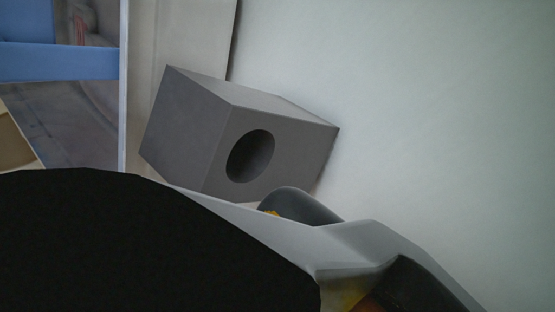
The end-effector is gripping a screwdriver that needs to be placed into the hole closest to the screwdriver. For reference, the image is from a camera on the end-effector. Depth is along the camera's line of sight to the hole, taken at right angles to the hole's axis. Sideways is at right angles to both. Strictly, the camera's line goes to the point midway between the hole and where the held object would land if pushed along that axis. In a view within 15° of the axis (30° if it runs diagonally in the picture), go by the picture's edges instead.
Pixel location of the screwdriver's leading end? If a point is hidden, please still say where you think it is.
[268, 202]
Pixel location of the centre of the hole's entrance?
[251, 157]
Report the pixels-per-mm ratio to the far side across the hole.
2.0
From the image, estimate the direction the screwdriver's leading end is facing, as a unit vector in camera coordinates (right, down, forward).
[-0.68, -0.56, 0.47]
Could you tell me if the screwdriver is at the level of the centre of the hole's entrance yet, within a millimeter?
no
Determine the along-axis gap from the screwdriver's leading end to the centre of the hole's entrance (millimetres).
21 mm
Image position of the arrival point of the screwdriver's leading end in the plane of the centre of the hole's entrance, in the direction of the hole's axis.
[217, 161]
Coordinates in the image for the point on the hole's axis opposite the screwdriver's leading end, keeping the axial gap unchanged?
[301, 193]
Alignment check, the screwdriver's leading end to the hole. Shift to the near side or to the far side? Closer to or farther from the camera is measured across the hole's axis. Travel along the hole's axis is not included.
far side
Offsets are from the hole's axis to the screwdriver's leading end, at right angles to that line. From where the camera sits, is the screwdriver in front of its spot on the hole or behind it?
in front
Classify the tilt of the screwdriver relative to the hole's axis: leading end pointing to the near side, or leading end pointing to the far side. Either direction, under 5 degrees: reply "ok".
near side
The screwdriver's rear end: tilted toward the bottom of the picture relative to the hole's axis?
yes
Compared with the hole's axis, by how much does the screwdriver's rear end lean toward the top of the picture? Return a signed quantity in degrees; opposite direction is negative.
-4
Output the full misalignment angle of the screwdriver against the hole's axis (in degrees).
8 degrees
